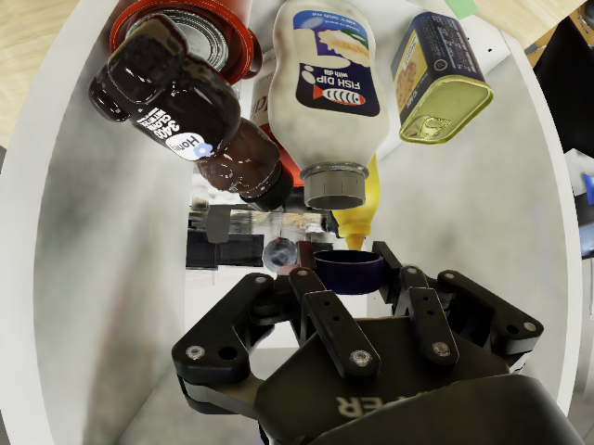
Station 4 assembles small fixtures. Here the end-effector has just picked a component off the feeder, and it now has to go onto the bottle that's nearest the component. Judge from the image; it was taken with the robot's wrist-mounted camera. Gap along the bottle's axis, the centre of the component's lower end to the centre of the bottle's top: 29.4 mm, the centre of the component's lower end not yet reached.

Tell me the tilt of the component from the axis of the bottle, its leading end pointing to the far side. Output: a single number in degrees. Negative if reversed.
-15
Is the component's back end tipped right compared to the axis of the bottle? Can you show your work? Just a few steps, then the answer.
Leading end at [346, 255]
10 mm back along its center line: [345, 272]
If it were straight, that would be at [346, 273]
The difference has a component of 0.9 px left
At about 1.81 px/mm, that's 0.9 / 1.81 = 0.5 mm
Its back end leans asin(0.5 / 10) = 3° that way, so its leading end points right
So: no
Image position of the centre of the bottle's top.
[335, 203]
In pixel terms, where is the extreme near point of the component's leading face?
[346, 262]
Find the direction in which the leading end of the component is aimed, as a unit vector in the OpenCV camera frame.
[0.02, -1.00, -0.08]
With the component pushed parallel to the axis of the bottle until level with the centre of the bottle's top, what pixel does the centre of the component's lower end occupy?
[345, 203]
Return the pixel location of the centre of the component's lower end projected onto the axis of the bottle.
[336, 255]
